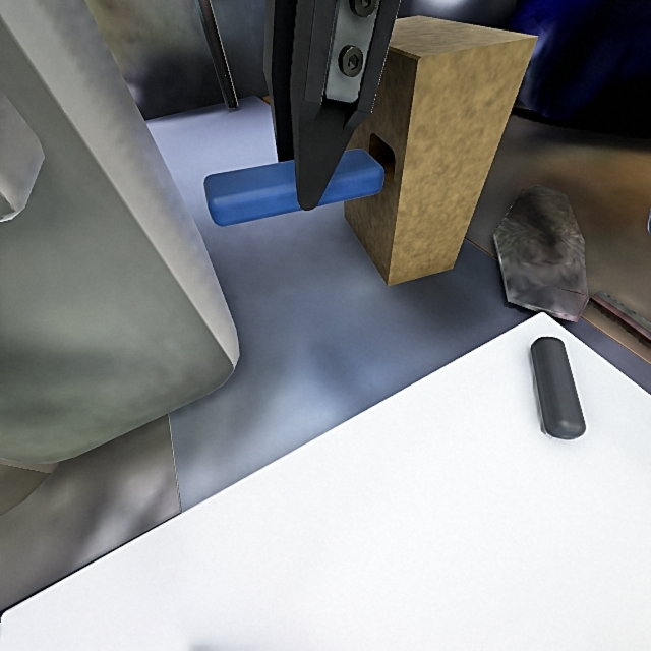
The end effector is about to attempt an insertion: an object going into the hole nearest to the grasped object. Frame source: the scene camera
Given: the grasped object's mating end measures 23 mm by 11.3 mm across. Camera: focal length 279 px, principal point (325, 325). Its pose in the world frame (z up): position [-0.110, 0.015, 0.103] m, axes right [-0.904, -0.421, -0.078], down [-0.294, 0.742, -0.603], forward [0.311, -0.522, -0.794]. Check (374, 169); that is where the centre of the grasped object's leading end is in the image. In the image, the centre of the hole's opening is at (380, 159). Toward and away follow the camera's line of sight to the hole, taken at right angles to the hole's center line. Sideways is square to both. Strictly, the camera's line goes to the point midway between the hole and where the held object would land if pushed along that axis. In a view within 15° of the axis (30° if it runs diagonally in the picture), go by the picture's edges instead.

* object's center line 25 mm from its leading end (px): (318, 180)
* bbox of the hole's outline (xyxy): [368, 133, 395, 185]
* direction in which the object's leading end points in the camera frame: [0.94, -0.29, 0.20]
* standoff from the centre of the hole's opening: 1.6 mm
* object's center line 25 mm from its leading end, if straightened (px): (316, 182)
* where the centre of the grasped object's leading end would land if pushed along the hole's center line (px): (378, 168)
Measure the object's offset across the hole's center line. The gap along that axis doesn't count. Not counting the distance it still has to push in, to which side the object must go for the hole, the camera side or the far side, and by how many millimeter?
To the camera side, 3.7 mm.
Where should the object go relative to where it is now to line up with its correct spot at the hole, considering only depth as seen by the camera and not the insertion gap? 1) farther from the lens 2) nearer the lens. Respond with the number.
2
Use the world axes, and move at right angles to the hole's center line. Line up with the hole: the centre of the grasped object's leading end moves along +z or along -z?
+z
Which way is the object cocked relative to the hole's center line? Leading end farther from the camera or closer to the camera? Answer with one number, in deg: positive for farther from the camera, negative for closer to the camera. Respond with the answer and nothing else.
5
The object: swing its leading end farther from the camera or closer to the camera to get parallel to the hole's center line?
closer
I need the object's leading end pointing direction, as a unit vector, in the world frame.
[-0.70, -0.71, -0.06]
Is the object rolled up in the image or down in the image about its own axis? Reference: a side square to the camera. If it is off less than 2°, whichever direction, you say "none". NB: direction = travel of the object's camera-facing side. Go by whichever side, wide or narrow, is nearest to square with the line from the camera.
down
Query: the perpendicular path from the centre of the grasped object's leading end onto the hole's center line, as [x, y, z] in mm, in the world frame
[-1.3, 1.5, 4.5]
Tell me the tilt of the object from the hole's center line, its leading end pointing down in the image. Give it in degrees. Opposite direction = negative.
1
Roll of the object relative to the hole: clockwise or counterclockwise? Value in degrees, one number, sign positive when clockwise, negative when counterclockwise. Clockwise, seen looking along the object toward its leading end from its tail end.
1
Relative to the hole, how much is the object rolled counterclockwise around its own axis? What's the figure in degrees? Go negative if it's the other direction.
-1
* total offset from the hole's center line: 4.9 mm
